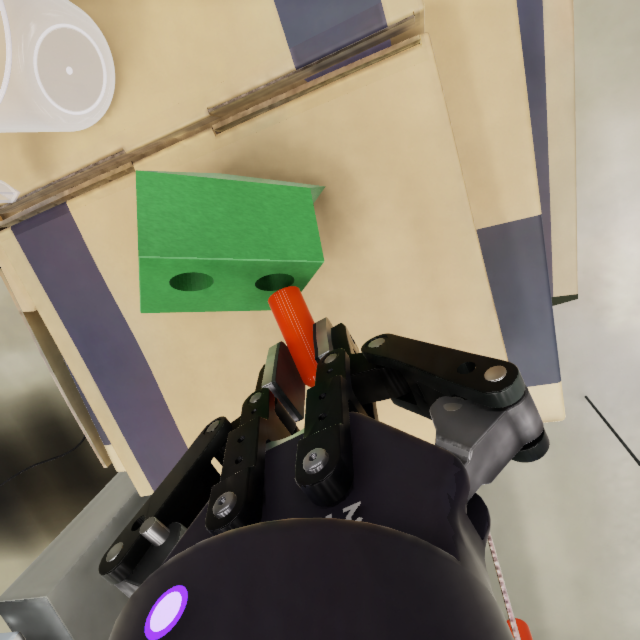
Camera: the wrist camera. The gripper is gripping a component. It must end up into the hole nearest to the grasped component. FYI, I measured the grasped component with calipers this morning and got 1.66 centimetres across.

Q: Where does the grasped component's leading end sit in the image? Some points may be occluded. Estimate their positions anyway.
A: (283, 295)

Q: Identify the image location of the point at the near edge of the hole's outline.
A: (273, 273)

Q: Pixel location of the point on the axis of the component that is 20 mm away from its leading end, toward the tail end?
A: (299, 330)

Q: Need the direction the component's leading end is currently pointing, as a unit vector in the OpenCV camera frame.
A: [-0.40, -0.86, 0.31]

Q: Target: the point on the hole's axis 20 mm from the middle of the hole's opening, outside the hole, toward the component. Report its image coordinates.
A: (280, 320)

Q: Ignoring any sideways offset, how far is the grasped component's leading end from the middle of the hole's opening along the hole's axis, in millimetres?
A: 6.1 mm

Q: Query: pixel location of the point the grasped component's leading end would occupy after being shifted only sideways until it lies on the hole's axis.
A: (276, 294)

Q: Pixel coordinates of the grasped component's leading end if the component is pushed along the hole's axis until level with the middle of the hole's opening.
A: (281, 283)

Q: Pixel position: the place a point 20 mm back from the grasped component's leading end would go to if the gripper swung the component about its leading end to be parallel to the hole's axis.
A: (289, 333)

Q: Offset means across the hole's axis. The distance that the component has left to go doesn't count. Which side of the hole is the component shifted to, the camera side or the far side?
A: The far side, 2.3 mm.

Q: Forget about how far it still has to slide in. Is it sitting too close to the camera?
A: No

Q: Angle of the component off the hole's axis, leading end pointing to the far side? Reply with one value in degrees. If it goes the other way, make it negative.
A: 0.8

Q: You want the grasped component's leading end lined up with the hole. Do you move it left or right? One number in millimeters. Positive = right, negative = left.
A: -3.2
